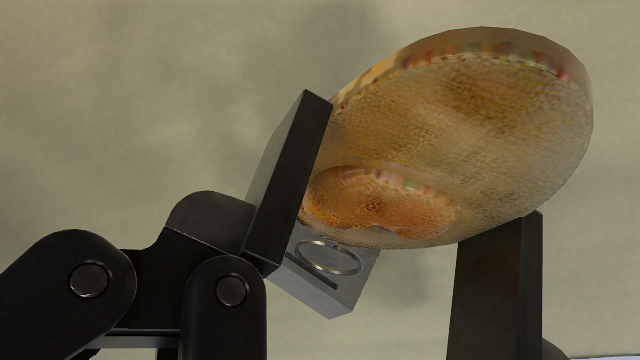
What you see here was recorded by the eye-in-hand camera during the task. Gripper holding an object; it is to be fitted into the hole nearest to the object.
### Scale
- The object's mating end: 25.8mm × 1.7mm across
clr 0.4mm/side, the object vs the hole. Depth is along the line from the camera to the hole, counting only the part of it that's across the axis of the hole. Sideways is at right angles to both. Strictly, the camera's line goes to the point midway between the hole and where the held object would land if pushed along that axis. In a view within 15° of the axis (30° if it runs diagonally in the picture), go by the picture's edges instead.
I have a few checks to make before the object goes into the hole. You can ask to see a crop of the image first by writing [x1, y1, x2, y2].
[200, 90, 470, 360]
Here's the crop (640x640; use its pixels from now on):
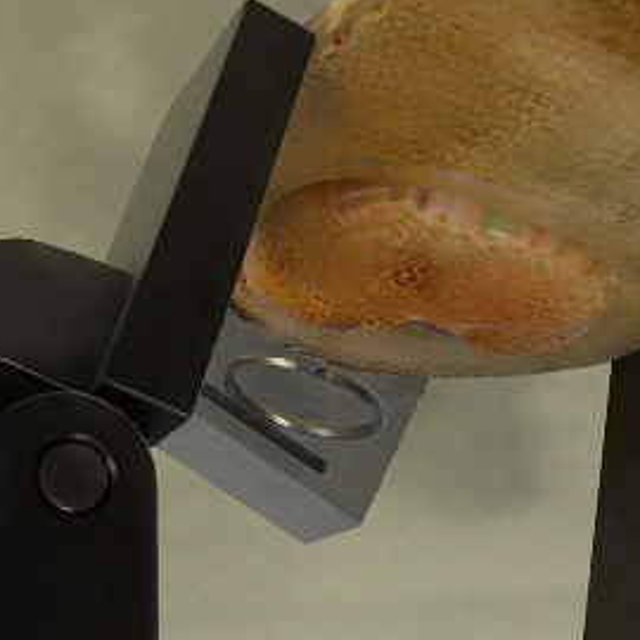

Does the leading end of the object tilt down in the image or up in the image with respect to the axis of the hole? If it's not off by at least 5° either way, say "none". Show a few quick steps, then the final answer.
Leading end at [273, 419]
50 mm back along its center line: [417, 321]
If it were straight, that would be at [417, 330]
The difference has a component of 7.9 px up in the image
At about 8.2 px/mm, that's 7.9 / 8.2 = 1.0 mm
Its back end leans asin(1.0 / 50) = 1° that way, so its leading end points down in the image
Answer: none

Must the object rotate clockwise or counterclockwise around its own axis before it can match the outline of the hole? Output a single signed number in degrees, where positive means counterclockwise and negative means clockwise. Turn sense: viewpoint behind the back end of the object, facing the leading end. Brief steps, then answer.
Across its leading end, its midline runs from [241, 405] to [305, 433]
Matched to the hole, that would run from [243, 399] to [303, 439]
So it's rolled about 11° counterclockwise
Answer: -11

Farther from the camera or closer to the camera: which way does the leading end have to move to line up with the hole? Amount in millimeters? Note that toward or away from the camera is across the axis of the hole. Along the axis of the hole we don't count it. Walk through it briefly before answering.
Leading end at [273, 419], hole at [263, 428]
Gap along the axis ≈ 13.1 mm
Pushed straight in, it lands at [246, 436]
Its miss has a component of 19.0 px closer to the camera
Scale that way ≈ 5.41 px/mm
Offset = 19.0 / 5.41 = 3.5 mm
Answer: Farther, 3.5 mm

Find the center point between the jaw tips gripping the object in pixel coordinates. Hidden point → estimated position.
[485, 181]

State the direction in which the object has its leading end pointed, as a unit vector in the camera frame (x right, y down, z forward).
[-0.36, 0.40, 0.84]
